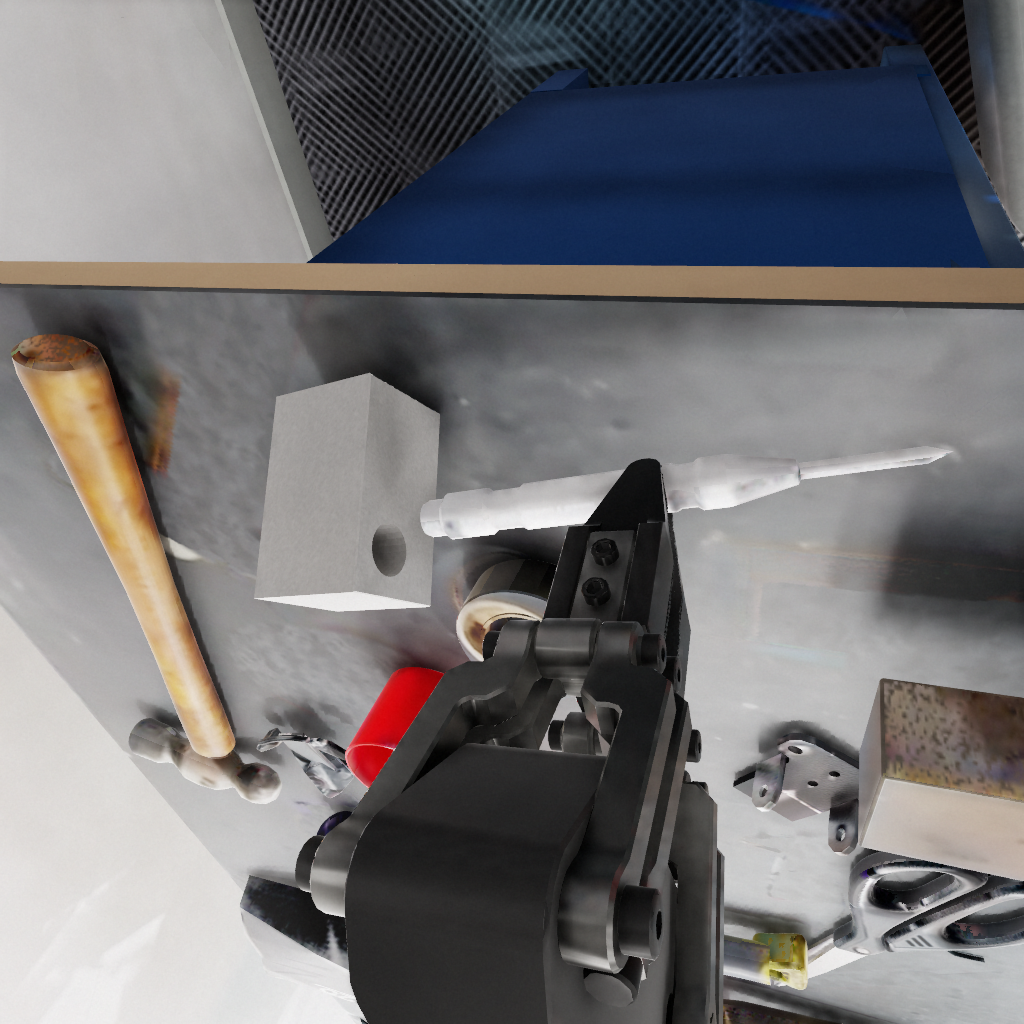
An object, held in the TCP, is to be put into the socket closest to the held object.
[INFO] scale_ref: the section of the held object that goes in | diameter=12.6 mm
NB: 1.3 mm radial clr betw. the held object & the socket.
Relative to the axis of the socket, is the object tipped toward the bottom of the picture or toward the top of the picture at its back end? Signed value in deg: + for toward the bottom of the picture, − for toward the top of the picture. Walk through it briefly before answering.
Leading end at x=426, y=519
50 mm back along its center line: x=603, y=496
If it were straight, that would be at x=593, y=499
The difference has a component of 2.2 px toward the top of the picture
At about 4.03 px/mm, that's 2.2 / 4.03 = 0.5 mm
Its back end leans asin(0.5 / 50) = 1° that way, so its leading end points toward the bottom of the picture
So: -1
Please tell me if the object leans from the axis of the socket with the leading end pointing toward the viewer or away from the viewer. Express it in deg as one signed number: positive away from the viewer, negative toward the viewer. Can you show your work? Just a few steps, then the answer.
Leading end at x=426, y=519
50 mm back along its center line: x=603, y=496
If it were straight, that would be at x=593, y=499
The difference has a component of 13.2 px away from the viewer
At about 1.53 px/mm, that's 13.2 / 1.53 = 8.6 mm
Its back end leans asin(8.6 / 50) = 10° that way, so its leading end points toward the viewer
So: -10
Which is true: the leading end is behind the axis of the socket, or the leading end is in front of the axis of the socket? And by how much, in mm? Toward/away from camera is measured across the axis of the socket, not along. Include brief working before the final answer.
Leading end at x=426, y=519, socket at x=389, y=549
Gap along the axis ≈ 11.4 mm
Pushed straight in, it lands at x=393, y=523
Its miss has a component of 6.8 px away from the viewer
Scale that way ≈ 2.25 px/mm
Offset = 6.8 / 2.25 = 3.0 mm
So: 3.0 mm behind
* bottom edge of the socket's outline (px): x=392, y=576
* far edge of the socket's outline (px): x=406, y=547
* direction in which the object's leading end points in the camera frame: [-0.94, 0.12, 0.33]
